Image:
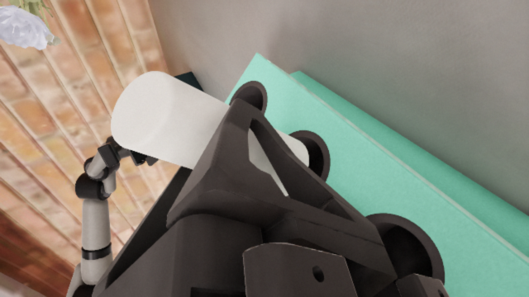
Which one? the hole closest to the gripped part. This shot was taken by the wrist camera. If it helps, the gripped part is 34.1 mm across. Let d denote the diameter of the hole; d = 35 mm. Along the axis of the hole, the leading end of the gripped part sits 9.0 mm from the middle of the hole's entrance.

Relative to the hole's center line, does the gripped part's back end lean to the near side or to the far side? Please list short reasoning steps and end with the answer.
Leading end at [287, 168]
50 mm back along its center line: [212, 137]
If it were straight, that would be at [219, 149]
The difference has a component of 12.6 px to the far side
At about 1.31 px/mm, that's 12.6 / 1.31 = 9.6 mm
Its back end leans asin(9.6 / 50) = 11° that way, so its leading end points to the near side
So: Far side
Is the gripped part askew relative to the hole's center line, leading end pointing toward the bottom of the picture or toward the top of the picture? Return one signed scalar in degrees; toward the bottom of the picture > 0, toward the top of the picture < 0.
5
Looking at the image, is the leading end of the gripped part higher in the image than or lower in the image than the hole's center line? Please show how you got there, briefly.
Leading end at [287, 168], hole at [297, 165]
Gap along the axis ≈ 9.0 mm
Pushed straight in, it lands at [296, 170]
Its miss has a component of 5.7 px toward the bottom of the picture
Scale that way ≈ 1.67 px/mm
Offset = 5.7 / 1.67 = 3.4 mm
So: Lower
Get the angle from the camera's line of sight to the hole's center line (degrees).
36°
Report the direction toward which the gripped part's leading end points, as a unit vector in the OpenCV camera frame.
[0.76, 0.33, 0.57]
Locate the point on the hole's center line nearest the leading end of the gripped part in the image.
[288, 162]
